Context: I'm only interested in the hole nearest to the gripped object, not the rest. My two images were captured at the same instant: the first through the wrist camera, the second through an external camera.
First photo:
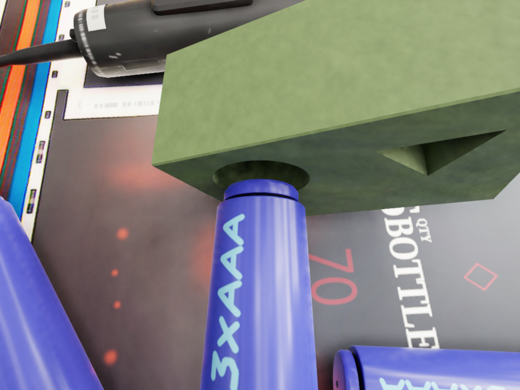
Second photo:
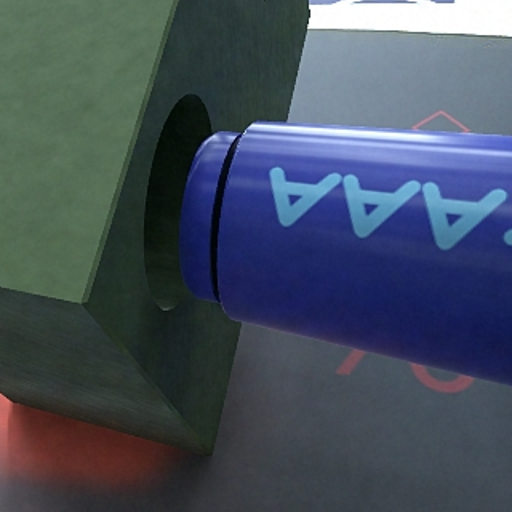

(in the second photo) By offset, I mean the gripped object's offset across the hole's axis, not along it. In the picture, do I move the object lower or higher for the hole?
Move it higher in the picture.
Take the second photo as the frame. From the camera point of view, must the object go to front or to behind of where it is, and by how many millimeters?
To front, 1.3 mm
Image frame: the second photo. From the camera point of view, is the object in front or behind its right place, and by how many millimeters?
Behind, 1.3 mm
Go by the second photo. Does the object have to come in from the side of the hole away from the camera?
Yes
